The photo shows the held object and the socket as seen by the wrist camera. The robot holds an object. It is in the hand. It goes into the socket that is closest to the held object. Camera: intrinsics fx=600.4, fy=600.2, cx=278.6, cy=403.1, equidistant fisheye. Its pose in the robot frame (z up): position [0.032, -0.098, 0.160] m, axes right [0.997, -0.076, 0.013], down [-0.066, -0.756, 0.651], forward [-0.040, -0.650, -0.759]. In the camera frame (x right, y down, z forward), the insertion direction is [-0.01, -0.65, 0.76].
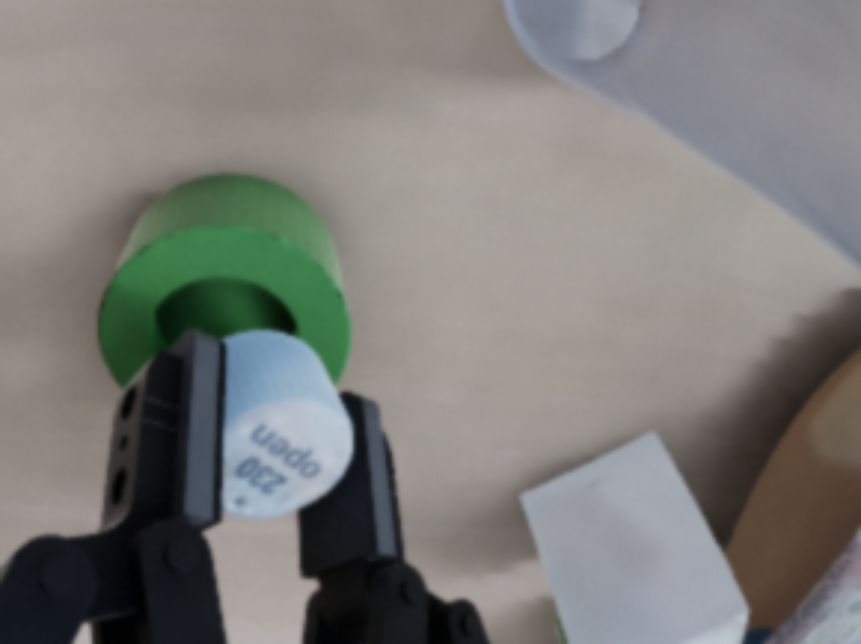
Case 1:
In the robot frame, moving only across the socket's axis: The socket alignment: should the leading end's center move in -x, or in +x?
-x
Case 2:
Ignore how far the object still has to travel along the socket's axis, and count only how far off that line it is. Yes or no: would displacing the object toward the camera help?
No
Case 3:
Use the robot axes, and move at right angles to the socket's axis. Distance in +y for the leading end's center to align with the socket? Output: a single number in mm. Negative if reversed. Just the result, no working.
-1.1
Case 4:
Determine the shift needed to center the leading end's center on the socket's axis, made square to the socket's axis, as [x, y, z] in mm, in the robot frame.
[-7.5, -1.1, 0.0]
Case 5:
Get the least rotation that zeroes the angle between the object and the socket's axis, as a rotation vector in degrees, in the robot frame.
[0, -15, 0]
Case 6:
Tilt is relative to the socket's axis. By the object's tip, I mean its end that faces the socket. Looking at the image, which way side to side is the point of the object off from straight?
Left
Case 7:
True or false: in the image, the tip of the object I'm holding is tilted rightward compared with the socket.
False
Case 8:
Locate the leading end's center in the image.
[250, 394]
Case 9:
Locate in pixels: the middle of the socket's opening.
[223, 344]
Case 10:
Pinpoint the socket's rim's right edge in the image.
[299, 350]
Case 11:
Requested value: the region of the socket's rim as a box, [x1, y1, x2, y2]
[147, 277, 300, 402]
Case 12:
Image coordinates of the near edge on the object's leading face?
[255, 328]
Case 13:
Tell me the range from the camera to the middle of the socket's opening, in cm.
15.0 cm
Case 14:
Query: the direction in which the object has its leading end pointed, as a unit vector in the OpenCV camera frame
[-0.27, -0.61, 0.74]
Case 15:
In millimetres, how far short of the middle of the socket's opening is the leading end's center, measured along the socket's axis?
21.5 mm
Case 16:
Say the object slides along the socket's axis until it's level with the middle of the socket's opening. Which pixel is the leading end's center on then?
[252, 338]
